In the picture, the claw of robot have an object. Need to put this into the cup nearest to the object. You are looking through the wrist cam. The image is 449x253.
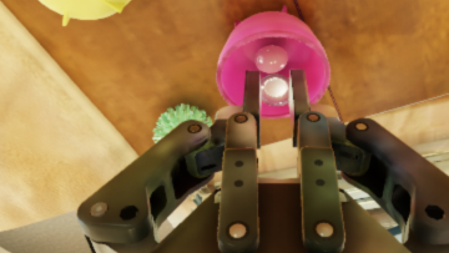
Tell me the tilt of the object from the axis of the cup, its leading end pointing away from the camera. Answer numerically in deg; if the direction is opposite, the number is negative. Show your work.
If it were straight, the object would be seen about 42° from end-on
It's seen about 30° from end-on
Its rear end leans 42 - 30 = 12° toward the camera, so its leading end points away from the camera
=> 12
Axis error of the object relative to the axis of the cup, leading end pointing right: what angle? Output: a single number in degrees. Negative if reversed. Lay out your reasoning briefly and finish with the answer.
Leading end at [275, 87]
10 mm back along its center line: [276, 97]
If it were straight, that would be at [277, 101]
The difference has a component of 0.6 px left
At about 2.01 px/mm, that's 0.6 / 2.01 = 0.3 mm
Its rear end leans asin(0.3 / 10) = 2° that way, so its leading end points right
=> 2
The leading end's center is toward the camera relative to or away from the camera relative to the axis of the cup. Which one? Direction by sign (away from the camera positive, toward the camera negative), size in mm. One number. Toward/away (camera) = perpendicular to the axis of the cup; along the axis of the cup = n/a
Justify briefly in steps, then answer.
Leading end at [275, 87], cup at [273, 80]
Gap along the axis ≈ 2.3 mm
Pushed straight in, it lands at [275, 84]
Its miss has a component of 4.3 px away from the camera
Scale that way ≈ 1.45 px/mm
Offset = 4.3 / 1.45 = 3.0 mm
=> 3.0
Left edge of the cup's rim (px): [221, 84]
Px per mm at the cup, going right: 1.9
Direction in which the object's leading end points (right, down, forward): [0.03, -0.53, 0.84]
